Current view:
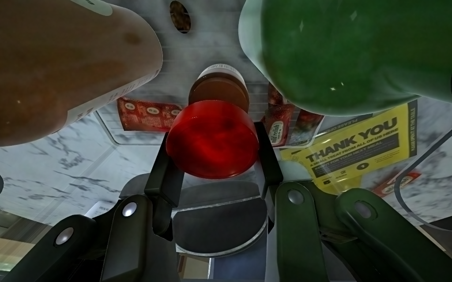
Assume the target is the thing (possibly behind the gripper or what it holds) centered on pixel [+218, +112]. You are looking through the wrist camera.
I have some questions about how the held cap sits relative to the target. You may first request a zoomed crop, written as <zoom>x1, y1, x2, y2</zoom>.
<zoom>120, 60, 280, 220</zoom>
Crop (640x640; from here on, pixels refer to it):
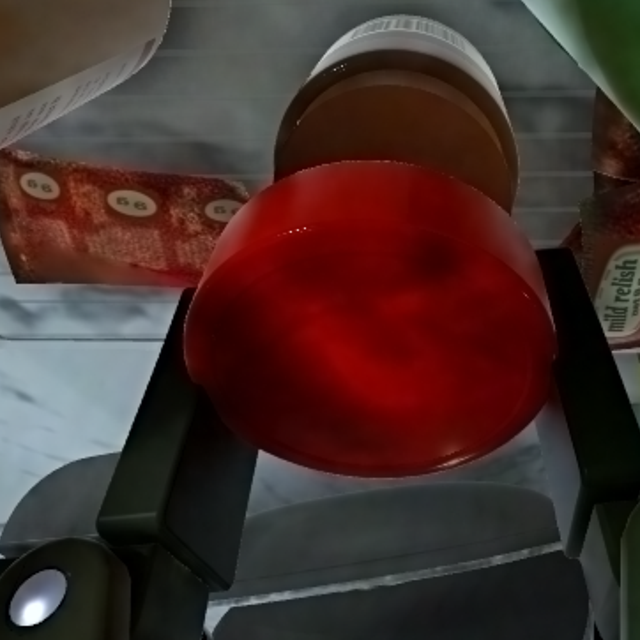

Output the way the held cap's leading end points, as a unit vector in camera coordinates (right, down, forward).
[0.00, -0.68, 0.74]

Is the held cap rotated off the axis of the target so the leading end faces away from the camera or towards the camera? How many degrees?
5° towards

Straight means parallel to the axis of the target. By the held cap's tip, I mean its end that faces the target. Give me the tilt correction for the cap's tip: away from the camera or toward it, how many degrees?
Away from the camera, 5°

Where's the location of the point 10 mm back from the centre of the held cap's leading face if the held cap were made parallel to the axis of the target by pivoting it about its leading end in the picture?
(372, 358)

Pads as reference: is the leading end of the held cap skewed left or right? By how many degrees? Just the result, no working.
2° right

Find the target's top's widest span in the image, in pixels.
242

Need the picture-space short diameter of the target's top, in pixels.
220

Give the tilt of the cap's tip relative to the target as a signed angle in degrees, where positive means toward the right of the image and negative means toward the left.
-2°

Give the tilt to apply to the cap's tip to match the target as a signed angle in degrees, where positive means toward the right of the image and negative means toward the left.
+2°

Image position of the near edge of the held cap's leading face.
(401, 160)

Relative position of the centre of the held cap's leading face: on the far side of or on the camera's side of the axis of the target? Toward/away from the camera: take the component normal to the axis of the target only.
Far side

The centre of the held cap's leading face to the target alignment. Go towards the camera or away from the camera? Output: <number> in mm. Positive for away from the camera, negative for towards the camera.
-3.7

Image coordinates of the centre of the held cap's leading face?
(379, 311)

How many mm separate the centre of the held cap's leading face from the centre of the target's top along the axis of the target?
24.0 mm

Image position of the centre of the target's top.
(392, 209)

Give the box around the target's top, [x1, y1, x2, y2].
[272, 84, 512, 306]

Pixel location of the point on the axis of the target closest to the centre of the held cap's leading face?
(380, 288)
